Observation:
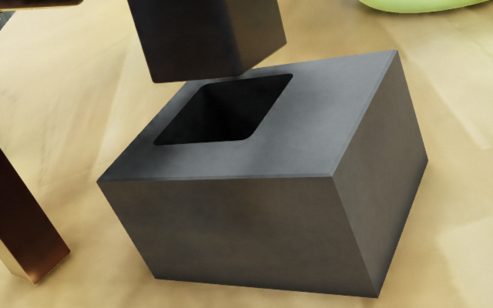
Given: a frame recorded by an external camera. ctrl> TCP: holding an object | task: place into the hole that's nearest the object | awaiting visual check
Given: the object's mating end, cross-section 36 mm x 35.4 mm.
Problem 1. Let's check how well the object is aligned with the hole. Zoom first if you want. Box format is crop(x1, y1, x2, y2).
crop(110, 0, 400, 290)
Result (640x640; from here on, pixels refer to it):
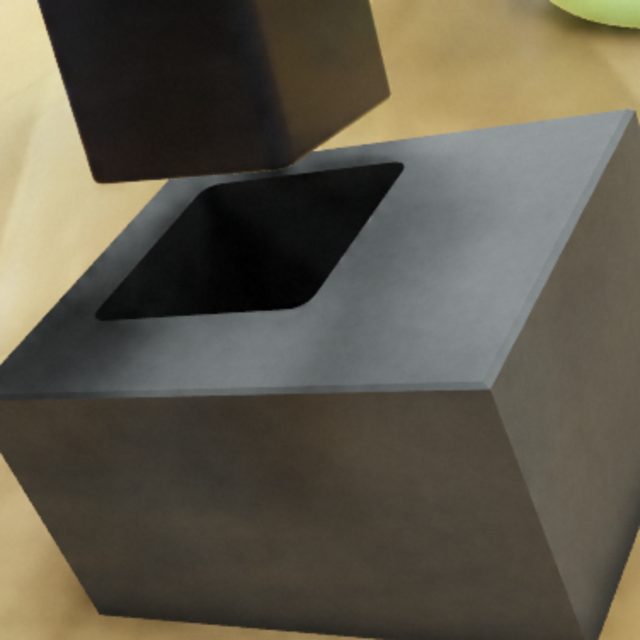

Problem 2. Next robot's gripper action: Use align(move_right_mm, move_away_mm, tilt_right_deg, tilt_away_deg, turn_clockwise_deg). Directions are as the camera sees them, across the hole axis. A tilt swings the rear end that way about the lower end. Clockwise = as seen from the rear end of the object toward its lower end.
align(-5.5, -6.8, -9, -8, 0)

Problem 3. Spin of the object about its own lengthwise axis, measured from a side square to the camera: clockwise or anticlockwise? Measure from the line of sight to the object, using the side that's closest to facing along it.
clockwise

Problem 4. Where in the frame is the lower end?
(246, 140)

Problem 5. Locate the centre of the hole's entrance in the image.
(250, 240)

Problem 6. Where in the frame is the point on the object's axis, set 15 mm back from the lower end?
(221, 43)

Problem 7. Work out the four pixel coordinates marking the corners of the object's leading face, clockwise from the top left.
(86, 187), (212, 115), (399, 95), (287, 171)

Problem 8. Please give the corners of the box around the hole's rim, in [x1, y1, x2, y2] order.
[86, 159, 410, 321]

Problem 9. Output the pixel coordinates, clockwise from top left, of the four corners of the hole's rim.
(206, 185), (410, 159), (306, 308), (86, 321)

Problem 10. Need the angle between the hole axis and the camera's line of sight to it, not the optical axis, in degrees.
65.3

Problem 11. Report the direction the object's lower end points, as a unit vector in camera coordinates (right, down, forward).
[0.23, 0.91, 0.36]

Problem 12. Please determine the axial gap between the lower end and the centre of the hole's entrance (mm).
12

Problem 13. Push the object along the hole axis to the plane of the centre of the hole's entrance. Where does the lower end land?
(276, 208)

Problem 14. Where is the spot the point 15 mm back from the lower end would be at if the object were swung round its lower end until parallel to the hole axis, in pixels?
(207, 52)
